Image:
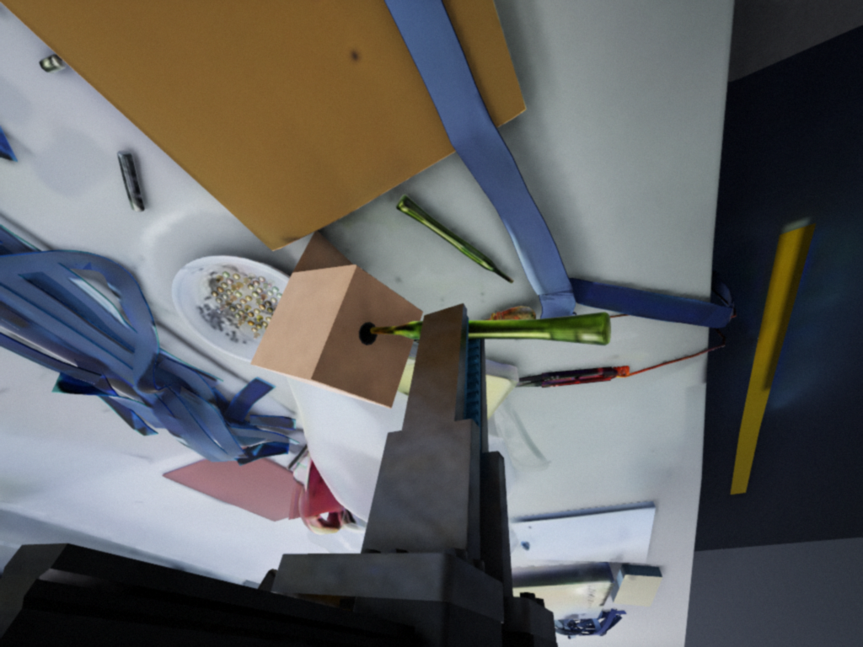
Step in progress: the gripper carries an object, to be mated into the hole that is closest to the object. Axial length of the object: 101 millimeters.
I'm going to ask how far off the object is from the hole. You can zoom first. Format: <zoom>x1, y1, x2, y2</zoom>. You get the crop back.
<zoom>330, 280, 430, 380</zoom>
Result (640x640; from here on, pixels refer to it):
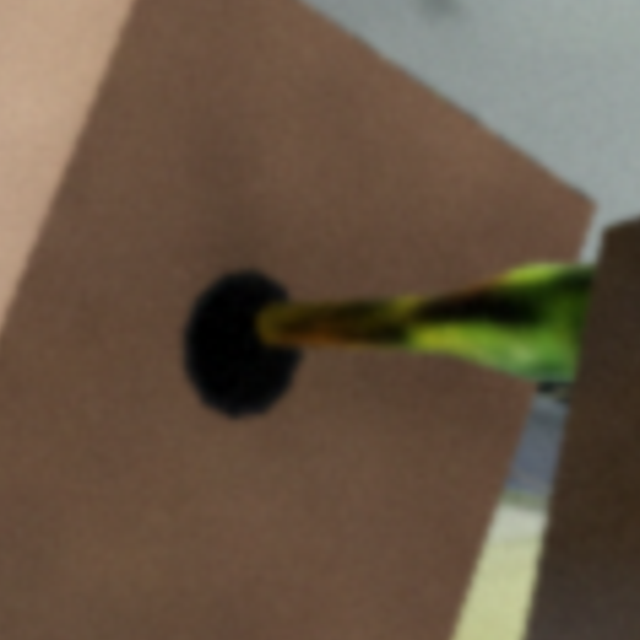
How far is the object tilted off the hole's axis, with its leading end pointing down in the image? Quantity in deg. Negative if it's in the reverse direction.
3
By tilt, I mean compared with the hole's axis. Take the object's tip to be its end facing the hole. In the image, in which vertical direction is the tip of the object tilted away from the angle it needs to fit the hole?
Down
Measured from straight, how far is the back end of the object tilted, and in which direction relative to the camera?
6°, away from the camera
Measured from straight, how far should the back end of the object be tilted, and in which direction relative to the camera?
6°, toward the camera
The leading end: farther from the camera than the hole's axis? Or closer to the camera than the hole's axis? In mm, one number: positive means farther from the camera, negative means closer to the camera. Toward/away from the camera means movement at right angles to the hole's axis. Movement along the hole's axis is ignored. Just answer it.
0
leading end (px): (272, 324)
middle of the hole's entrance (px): (243, 344)
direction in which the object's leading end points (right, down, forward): [-0.81, 0.02, 0.58]
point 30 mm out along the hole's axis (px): (531, 367)
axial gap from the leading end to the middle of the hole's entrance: 3 mm
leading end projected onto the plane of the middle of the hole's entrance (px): (249, 322)
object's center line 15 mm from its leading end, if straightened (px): (410, 334)
